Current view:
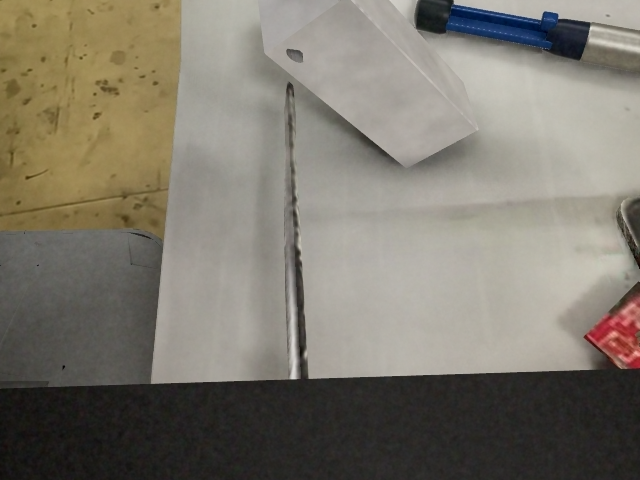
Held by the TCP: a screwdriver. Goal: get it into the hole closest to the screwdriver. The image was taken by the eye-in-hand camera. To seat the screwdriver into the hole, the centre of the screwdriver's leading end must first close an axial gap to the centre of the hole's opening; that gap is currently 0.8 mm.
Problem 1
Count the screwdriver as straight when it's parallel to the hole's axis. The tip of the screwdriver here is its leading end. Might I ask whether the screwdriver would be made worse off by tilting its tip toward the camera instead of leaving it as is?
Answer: No
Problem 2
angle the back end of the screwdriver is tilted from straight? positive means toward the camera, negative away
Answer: +2.1°
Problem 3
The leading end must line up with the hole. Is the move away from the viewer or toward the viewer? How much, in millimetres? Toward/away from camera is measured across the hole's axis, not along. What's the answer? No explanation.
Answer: toward, 11.4 mm
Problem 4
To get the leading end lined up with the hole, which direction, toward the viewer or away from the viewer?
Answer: toward
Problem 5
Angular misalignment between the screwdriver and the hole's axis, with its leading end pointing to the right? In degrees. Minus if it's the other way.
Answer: 5.3
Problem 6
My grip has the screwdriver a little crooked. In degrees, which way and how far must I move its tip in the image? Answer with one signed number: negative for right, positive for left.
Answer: 5.3°
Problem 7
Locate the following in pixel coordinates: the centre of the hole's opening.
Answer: (295, 55)
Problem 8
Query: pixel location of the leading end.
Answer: (289, 83)
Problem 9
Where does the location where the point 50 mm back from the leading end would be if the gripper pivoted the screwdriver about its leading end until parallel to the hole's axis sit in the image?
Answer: (307, 205)
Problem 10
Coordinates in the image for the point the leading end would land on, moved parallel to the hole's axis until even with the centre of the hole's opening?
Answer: (289, 81)
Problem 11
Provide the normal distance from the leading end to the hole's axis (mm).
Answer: 11.9 mm
